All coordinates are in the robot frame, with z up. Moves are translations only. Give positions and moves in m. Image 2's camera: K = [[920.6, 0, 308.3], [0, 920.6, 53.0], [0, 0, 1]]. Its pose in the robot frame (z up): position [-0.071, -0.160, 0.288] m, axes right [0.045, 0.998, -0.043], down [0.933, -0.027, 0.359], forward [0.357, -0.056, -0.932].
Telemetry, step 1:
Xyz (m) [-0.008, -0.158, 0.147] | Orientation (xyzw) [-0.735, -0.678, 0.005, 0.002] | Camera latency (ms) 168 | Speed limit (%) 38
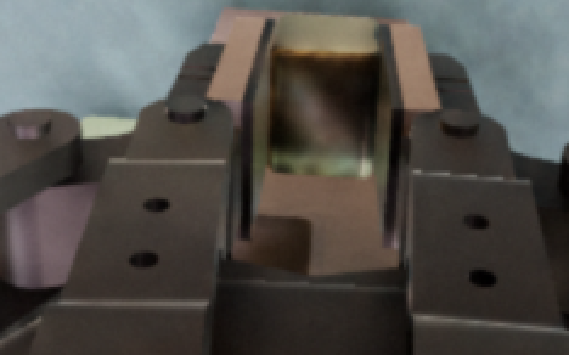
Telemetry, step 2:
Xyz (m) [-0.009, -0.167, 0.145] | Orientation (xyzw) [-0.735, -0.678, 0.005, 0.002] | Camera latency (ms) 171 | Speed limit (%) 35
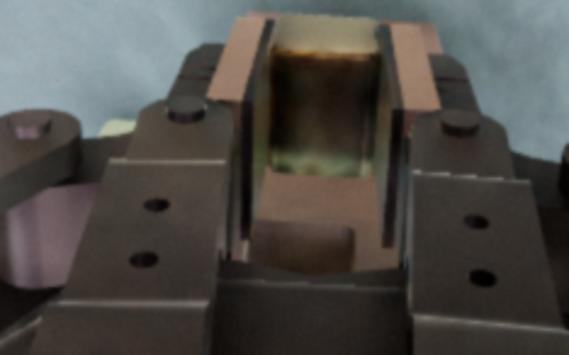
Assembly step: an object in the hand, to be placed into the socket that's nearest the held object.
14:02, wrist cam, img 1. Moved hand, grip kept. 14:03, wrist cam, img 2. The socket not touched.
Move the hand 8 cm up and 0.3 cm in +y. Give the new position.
[-0.009, -0.164, 0.225]

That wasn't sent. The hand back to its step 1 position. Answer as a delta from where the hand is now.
[0.001, 0.009, 0.002]
